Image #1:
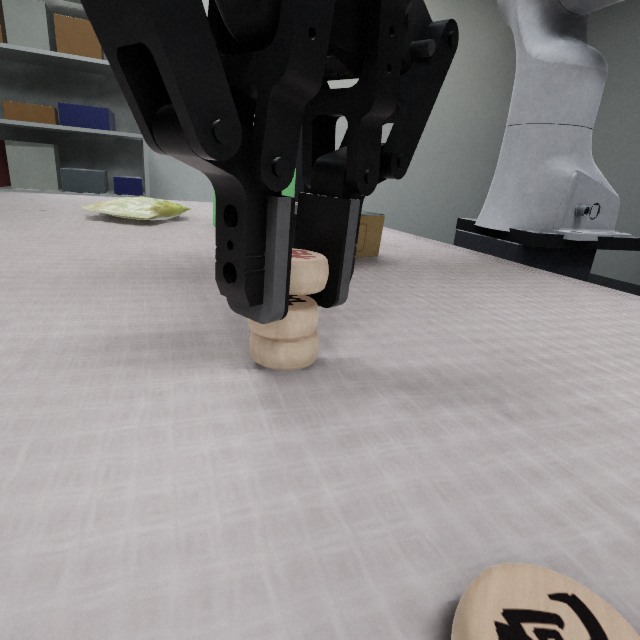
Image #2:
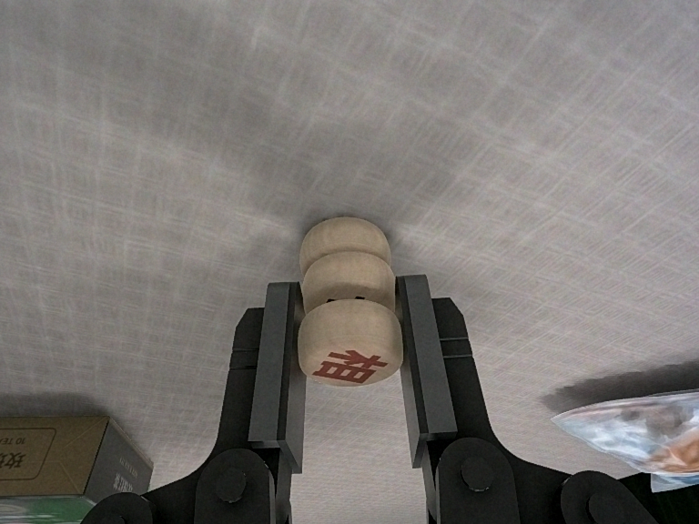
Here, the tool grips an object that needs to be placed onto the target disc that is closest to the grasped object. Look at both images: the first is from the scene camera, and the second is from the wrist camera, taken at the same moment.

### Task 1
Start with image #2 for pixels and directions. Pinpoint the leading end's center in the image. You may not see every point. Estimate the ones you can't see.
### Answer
(349, 324)
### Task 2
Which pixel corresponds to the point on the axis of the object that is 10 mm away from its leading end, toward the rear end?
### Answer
(351, 363)
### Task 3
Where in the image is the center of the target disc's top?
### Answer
(350, 311)
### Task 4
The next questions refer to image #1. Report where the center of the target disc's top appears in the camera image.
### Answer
(283, 299)
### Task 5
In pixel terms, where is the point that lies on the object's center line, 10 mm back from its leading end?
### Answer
(292, 256)
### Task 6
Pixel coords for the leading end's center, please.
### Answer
(290, 285)
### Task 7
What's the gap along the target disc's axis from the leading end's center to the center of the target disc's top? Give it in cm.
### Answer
0.5 cm
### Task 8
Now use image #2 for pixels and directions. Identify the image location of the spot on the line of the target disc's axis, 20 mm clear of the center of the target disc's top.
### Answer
(354, 388)
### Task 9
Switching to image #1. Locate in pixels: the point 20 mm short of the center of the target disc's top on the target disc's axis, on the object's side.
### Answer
(287, 240)
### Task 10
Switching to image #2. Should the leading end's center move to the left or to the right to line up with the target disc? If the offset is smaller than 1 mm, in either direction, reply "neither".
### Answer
neither
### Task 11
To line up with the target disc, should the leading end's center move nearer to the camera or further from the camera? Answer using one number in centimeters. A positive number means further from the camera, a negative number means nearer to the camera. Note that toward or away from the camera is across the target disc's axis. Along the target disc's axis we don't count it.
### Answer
0.2
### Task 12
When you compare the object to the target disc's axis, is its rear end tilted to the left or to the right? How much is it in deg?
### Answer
0 deg
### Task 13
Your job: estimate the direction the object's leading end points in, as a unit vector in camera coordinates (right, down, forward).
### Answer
[-0.04, -0.76, 0.64]
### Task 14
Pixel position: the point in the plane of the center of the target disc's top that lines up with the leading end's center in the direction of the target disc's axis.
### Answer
(348, 306)
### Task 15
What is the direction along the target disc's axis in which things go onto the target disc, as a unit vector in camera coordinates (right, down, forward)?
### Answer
[-0.04, -0.78, 0.63]
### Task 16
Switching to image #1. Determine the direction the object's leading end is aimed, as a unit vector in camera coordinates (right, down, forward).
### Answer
[-0.09, 0.94, 0.34]
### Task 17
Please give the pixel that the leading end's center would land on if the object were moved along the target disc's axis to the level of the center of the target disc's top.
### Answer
(289, 300)
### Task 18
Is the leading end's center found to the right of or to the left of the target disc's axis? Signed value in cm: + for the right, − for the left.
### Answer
0.2
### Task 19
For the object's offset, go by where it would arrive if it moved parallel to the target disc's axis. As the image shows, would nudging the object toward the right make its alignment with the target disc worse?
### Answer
Yes
